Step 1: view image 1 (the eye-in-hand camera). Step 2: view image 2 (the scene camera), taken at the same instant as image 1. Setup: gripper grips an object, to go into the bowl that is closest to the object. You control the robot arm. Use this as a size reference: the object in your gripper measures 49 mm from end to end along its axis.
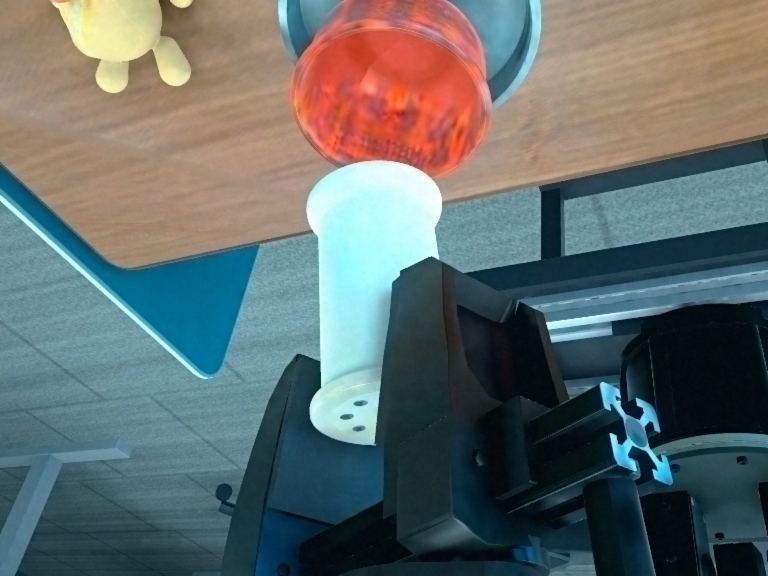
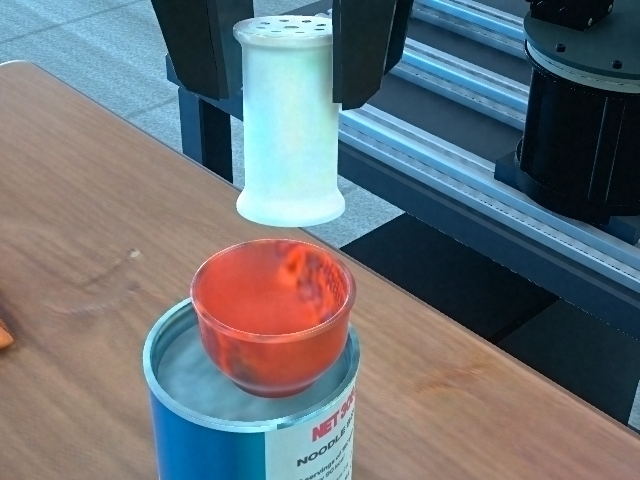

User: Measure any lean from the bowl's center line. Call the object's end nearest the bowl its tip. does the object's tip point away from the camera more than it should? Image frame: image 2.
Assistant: no
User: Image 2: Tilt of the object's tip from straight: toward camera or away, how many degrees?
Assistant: Toward, 12°
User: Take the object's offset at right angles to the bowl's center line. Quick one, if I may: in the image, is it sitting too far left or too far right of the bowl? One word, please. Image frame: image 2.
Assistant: right
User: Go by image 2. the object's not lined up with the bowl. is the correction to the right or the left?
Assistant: to the left
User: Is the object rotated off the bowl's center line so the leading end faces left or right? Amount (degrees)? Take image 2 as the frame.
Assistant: 0°
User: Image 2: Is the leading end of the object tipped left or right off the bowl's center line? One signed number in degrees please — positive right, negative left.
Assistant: 0
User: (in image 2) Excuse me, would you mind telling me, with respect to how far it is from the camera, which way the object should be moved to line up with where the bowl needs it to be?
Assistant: Nearer the camera
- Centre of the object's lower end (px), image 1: (374, 206)
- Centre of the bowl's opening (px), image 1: (389, 113)
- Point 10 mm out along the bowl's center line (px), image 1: (383, 141)
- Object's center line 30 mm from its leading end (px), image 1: (383, 325)
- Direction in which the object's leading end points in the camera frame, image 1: [-0.07, -0.83, 0.55]
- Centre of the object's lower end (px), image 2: (291, 207)
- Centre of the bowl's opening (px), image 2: (273, 285)
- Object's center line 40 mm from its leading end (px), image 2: (291, 61)
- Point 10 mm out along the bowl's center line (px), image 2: (273, 256)
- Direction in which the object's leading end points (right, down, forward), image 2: [-0.01, 0.92, 0.39]
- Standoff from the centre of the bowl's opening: 25.2 mm
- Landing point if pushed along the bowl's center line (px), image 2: (291, 281)
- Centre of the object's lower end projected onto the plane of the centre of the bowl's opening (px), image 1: (389, 130)
